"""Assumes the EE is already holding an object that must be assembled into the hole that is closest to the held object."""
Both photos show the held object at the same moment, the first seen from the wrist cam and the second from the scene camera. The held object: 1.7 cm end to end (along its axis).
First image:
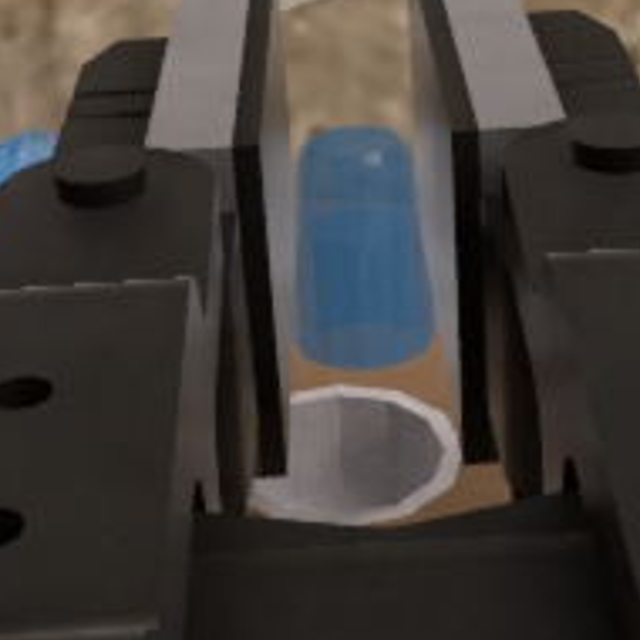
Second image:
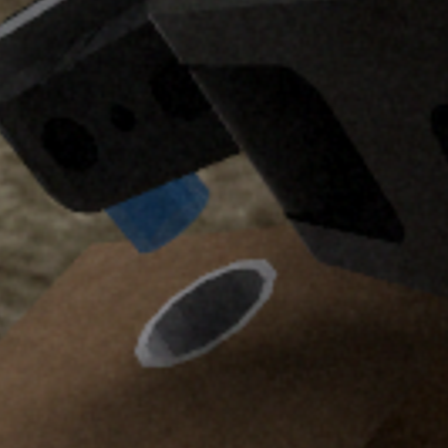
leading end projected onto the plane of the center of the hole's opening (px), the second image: [223, 298]
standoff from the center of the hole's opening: 0.0120 m
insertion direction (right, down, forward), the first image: [0.05, 0.87, 0.49]

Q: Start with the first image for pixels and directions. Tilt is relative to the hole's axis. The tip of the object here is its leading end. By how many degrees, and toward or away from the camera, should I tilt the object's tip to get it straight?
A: 8 degrees, away from the camera.

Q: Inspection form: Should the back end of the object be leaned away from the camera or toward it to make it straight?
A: The back end should be leaned 8° toward the camera.
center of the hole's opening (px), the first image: [340, 452]
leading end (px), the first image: [364, 342]
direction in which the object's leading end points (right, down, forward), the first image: [0.07, 0.93, 0.36]
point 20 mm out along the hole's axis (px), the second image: [120, 185]
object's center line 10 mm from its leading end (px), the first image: [357, 225]

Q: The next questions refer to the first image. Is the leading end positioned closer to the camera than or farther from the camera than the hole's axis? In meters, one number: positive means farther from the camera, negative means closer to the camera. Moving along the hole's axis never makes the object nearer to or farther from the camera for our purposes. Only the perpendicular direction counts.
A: -0.0019

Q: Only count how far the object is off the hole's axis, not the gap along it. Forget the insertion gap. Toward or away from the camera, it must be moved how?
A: Away from the camera
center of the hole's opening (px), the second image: [203, 312]
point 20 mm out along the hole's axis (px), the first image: [330, 244]
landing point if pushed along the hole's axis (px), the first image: [369, 464]
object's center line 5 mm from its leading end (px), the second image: [149, 192]
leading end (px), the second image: [175, 223]

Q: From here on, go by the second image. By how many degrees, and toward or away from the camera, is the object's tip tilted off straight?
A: 5 degrees, toward the camera.

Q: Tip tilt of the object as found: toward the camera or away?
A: As found, the tip is tilted 5° toward the camera.
